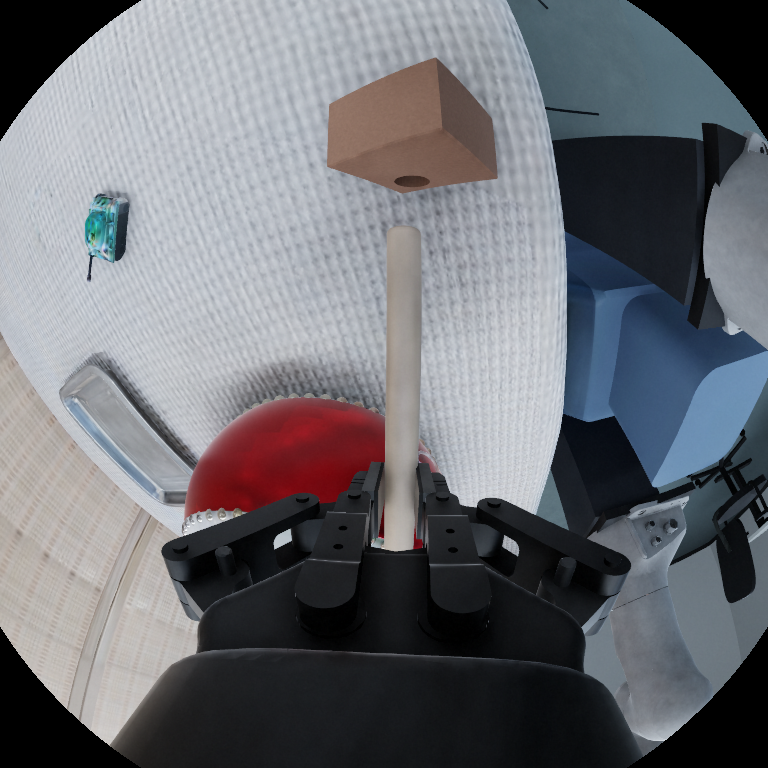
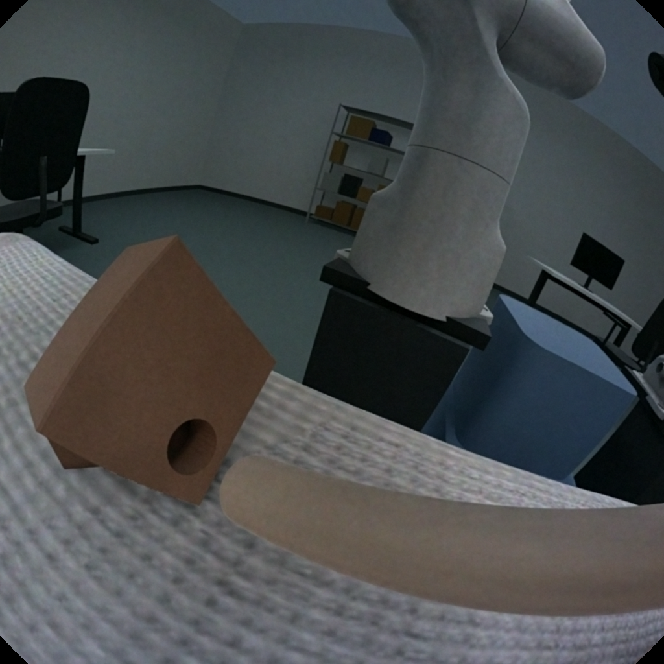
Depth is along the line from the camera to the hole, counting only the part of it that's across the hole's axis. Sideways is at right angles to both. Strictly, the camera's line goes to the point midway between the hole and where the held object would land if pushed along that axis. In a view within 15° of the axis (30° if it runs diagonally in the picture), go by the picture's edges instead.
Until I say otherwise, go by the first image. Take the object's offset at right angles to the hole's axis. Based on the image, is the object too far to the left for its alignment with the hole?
Yes
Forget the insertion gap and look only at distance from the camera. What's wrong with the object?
Too close to the camera.
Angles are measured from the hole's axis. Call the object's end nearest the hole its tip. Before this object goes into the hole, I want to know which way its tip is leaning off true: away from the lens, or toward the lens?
Away from the lens
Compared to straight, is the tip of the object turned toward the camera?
No
